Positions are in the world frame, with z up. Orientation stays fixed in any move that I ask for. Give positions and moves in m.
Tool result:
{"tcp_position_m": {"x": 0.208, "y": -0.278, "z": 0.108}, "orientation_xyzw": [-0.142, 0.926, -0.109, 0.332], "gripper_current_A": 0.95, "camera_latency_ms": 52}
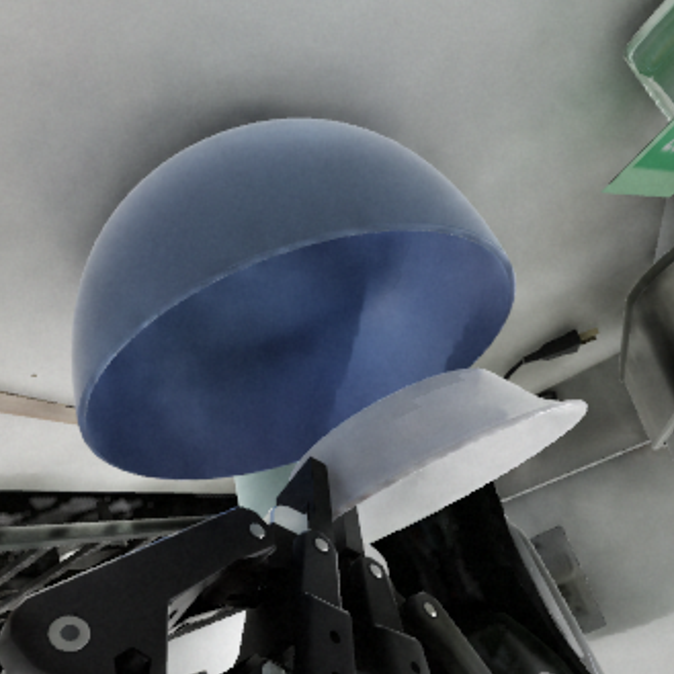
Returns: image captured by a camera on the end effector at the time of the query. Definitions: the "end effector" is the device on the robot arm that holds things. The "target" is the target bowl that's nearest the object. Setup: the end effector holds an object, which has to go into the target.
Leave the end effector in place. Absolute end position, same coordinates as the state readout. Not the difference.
{"x": 0.208, "y": -0.278, "z": 0.108}
